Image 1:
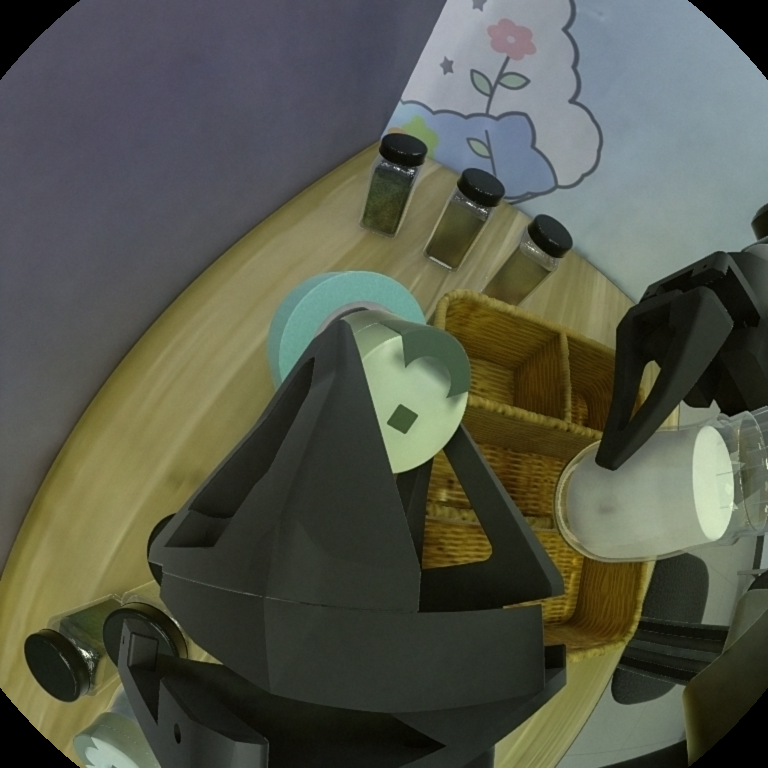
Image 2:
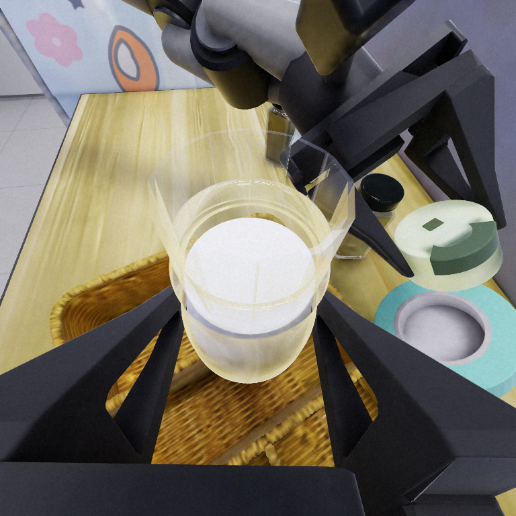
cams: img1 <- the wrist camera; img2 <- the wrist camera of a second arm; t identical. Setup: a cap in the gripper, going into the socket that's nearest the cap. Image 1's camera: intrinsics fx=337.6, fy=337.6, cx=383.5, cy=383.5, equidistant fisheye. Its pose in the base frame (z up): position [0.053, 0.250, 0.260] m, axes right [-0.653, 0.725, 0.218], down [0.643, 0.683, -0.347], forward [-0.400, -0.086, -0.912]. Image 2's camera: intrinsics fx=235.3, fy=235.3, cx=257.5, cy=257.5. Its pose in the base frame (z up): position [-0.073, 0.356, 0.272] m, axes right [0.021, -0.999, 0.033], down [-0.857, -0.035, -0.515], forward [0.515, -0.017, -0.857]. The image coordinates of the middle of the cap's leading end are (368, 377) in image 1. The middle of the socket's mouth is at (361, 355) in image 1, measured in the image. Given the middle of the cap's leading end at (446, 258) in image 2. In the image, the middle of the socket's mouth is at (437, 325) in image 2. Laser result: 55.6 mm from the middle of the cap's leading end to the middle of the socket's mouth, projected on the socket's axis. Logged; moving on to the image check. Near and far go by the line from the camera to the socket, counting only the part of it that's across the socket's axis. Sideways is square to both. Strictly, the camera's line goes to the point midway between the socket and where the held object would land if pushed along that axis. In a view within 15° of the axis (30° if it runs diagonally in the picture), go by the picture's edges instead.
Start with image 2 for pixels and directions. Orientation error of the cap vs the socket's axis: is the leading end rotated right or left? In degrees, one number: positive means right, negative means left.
1
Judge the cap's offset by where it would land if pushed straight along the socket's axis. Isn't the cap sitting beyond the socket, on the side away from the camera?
Yes
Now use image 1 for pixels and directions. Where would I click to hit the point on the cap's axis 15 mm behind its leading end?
(387, 392)
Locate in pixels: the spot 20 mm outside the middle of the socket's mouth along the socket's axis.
(379, 364)
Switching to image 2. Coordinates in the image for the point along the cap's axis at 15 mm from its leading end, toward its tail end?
(442, 243)
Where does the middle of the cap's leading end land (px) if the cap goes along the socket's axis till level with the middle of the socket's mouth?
(456, 300)
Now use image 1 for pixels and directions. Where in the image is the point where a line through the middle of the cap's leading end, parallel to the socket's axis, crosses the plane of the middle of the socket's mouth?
(319, 348)
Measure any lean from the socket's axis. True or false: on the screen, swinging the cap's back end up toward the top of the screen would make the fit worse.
False
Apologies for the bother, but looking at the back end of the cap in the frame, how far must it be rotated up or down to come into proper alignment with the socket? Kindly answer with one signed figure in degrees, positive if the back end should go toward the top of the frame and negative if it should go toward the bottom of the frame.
+3°
